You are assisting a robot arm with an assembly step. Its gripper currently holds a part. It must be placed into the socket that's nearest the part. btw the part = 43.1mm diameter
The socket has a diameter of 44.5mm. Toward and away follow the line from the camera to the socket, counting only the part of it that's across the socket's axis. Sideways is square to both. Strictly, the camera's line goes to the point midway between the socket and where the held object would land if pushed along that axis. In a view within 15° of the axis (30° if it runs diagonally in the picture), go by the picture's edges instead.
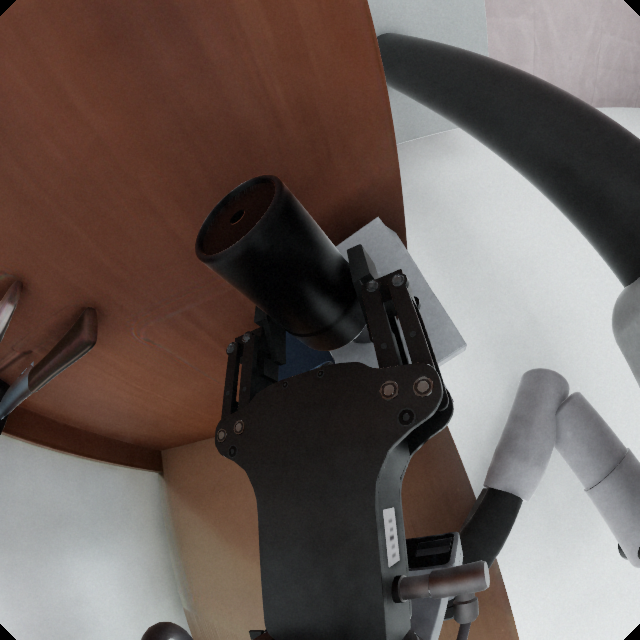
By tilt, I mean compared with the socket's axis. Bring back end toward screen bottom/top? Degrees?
Toward screen bottom, 11°
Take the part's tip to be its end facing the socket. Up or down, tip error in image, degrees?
Down 11°
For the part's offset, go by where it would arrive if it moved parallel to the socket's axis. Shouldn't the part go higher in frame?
Yes
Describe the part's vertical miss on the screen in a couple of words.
Too far down
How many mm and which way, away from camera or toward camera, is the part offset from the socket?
2 mm away from the camera.
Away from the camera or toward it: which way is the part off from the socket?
away
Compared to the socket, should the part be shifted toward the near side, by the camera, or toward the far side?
Toward the near side, 2 mm.
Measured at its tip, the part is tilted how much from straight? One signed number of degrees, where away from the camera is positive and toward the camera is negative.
-13°
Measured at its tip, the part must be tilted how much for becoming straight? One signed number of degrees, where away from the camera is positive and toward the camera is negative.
+13°
